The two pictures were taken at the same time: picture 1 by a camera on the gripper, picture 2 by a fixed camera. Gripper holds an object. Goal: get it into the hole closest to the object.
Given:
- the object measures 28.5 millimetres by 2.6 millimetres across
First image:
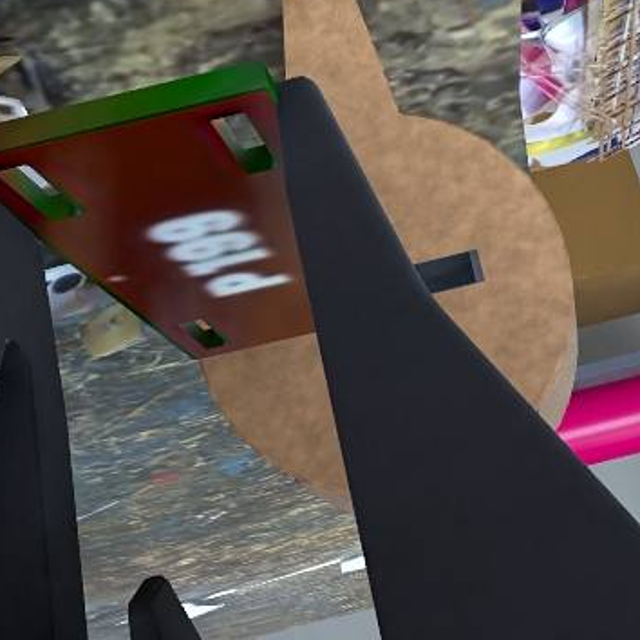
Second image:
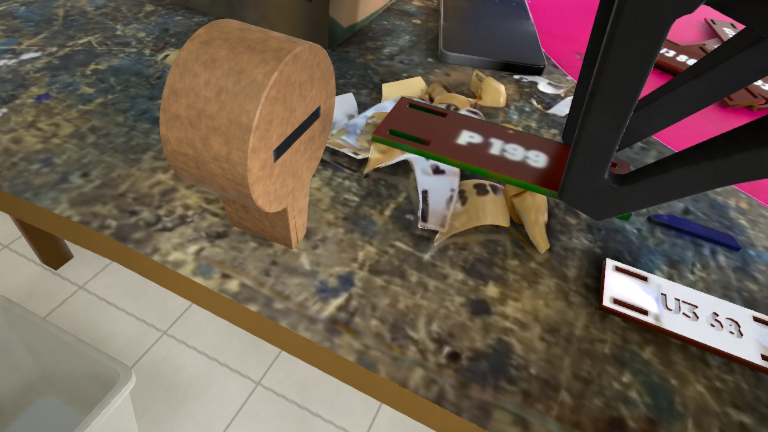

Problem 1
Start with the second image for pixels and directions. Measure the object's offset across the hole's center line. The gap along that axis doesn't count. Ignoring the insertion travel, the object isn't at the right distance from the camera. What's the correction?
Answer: Bring it closer to the camera.
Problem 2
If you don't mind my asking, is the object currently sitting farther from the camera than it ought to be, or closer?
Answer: farther
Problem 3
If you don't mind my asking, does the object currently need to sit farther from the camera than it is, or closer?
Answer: closer
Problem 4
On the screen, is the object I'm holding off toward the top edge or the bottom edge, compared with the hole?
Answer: top
